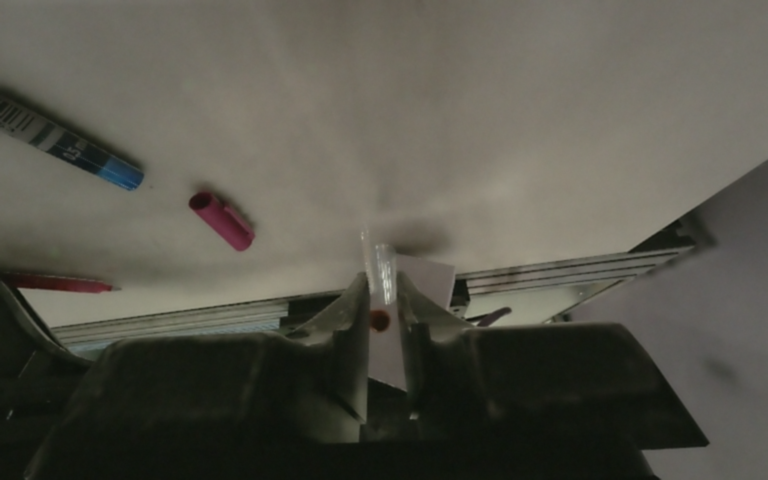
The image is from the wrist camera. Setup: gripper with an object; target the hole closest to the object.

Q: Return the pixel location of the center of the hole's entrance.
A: (376, 320)

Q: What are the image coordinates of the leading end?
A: (383, 294)

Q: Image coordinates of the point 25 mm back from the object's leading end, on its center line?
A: (380, 266)

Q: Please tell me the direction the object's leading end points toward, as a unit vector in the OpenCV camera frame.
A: [0.05, 0.68, 0.73]

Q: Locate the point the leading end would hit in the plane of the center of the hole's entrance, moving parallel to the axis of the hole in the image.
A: (394, 307)

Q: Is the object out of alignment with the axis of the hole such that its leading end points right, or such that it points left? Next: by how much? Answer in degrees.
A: Left, 9°

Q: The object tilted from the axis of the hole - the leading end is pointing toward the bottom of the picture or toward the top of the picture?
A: Down

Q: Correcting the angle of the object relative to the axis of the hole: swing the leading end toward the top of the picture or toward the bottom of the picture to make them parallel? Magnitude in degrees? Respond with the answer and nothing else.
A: Up, 16°

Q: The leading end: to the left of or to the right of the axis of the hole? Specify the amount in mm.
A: Right, 12 mm

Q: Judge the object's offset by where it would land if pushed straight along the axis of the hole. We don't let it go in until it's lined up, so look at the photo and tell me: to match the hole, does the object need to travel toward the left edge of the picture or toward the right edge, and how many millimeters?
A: Toward the left edge, 12 mm

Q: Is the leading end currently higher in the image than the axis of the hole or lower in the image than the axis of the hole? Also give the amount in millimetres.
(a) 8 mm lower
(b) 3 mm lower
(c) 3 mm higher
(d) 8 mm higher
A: d

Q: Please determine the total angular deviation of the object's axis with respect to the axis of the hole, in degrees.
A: 19°
